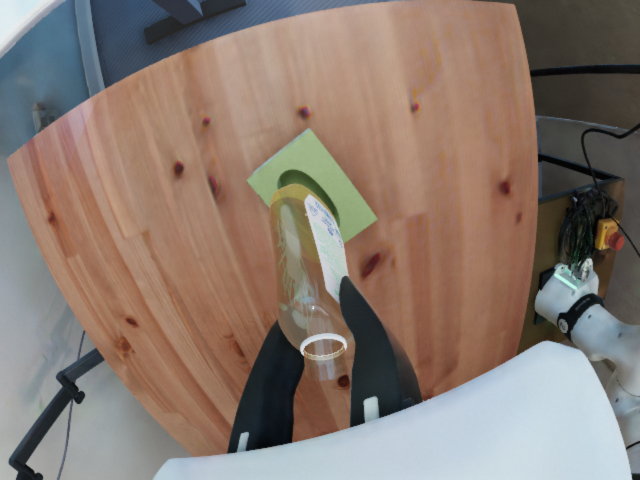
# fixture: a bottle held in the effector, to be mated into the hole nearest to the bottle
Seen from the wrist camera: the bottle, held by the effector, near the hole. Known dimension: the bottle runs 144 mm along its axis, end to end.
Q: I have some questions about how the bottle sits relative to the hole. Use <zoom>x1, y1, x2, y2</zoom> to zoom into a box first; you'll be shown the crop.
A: <zoom>150, 70, 520, 440</zoom>
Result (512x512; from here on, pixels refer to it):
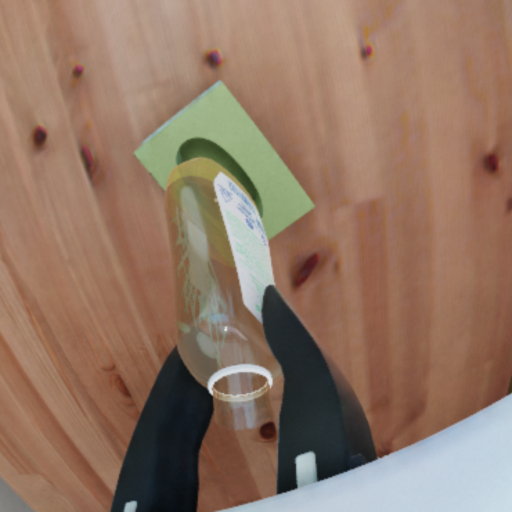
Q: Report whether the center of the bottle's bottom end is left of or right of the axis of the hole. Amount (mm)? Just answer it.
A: left, 3.8 mm
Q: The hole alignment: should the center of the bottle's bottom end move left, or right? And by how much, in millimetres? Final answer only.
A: right, 3.8 mm
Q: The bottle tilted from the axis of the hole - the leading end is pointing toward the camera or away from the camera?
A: toward
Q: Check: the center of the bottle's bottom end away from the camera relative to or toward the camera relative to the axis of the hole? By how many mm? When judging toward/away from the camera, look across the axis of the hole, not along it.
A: toward, 1.8 mm
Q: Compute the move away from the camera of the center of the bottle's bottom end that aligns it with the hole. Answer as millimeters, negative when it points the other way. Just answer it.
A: +1.8
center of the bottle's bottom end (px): (216, 197)
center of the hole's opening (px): (220, 186)
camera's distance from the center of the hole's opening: 28.6 cm
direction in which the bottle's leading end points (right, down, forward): [-0.10, -0.62, 0.77]
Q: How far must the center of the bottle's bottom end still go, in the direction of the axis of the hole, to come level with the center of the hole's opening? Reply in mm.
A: Hard to tell from this far: roughly 14 to 44 mm. A closer look would help.
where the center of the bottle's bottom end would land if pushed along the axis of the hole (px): (214, 184)
